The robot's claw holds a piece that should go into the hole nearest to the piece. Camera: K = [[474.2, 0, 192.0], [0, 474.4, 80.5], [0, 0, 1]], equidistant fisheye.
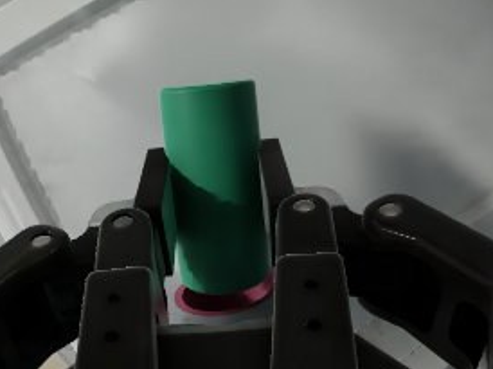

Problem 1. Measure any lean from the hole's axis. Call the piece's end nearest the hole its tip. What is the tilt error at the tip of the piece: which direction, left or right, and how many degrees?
Left, 6°
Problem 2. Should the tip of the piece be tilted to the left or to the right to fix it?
The tip should be tilted to the right.
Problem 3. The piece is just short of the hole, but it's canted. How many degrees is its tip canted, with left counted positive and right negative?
+6°
